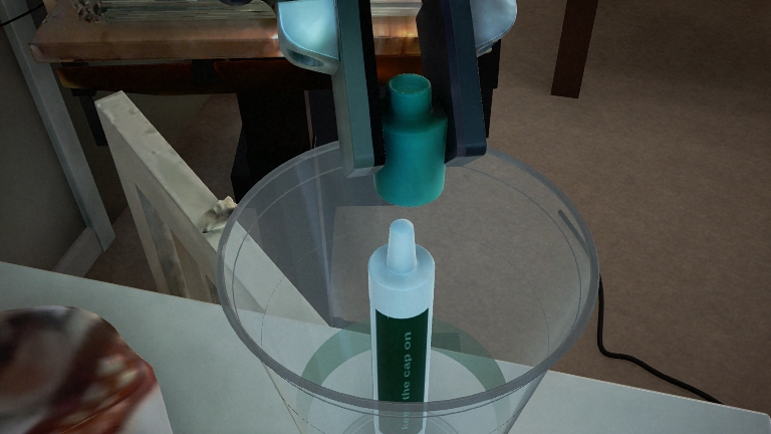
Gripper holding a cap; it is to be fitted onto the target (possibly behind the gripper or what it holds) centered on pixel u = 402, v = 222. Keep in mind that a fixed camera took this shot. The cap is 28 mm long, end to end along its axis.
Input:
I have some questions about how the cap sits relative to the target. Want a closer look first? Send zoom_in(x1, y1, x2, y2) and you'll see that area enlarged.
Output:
zoom_in(280, 20, 510, 250)
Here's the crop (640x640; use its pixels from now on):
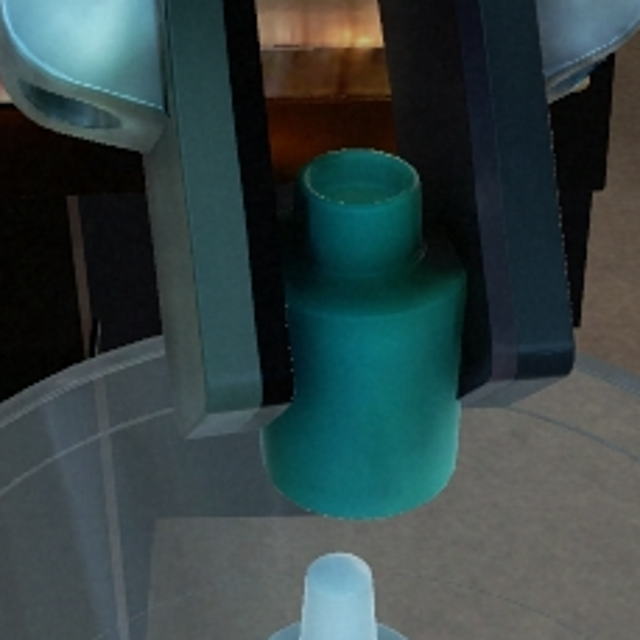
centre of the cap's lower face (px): [358, 461]
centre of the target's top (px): [339, 563]
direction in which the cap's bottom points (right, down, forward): [0.02, 0.79, 0.61]
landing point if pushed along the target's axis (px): [355, 558]
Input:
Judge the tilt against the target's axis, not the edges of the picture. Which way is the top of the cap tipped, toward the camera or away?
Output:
away
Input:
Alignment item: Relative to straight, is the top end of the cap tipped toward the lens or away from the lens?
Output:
The top end is tipped 5° away from the lens.
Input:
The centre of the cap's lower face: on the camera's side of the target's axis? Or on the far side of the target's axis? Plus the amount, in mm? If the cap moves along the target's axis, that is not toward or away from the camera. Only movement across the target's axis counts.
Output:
far side, 0.7 mm
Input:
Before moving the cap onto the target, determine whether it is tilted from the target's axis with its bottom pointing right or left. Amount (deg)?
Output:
right, 1°
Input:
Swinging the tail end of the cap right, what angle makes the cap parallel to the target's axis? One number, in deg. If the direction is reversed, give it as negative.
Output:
+1
